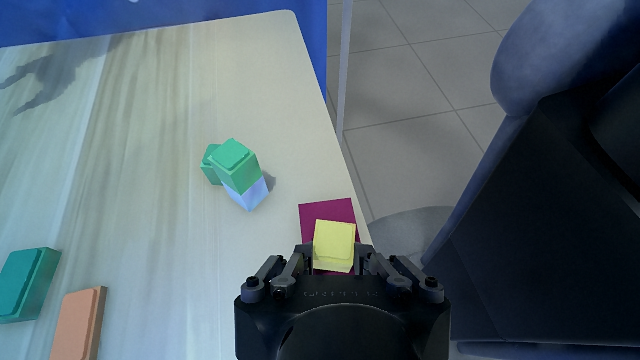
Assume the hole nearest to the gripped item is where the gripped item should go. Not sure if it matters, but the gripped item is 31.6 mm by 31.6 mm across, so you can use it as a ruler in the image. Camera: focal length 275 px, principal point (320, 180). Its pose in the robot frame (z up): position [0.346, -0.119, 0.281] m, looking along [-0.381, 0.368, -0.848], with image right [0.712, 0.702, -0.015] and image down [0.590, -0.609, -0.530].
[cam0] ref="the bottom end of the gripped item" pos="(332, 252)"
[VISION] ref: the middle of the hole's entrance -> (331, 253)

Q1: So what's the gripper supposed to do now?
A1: Swing the gripped item's back end 5 degrees away from the camera, pivoting on its bottom. Twist it 15 degrees counterclockwise, as seen from its back end. Shift the gripped item 0.7 mm left. Then slide it straight in.
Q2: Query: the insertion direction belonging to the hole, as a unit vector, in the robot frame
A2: [0.00, 0.00, -1.00]
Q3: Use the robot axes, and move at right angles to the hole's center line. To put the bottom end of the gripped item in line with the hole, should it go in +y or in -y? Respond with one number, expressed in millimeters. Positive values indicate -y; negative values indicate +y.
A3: 0.6
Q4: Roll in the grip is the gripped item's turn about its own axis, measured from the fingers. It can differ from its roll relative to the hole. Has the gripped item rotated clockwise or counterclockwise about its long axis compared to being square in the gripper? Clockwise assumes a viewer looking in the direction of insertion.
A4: Clockwise
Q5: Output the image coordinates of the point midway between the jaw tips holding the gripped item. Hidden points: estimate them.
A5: (331, 242)
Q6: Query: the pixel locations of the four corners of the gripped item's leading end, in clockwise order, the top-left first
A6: (317, 232), (351, 237), (348, 272), (312, 268)
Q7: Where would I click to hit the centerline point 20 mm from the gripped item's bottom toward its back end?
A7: (333, 246)
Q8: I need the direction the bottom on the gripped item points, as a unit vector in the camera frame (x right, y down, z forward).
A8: [0.01, 0.46, 0.89]
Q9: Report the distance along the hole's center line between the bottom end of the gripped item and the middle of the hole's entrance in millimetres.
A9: Can't tell exactly from this far: probably 0 to 19 mm. A closer look would settle it.
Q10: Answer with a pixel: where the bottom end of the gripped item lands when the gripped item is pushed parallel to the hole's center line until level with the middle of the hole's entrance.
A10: (332, 253)
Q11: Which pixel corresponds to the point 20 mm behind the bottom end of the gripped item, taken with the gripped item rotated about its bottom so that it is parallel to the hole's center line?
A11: (332, 244)
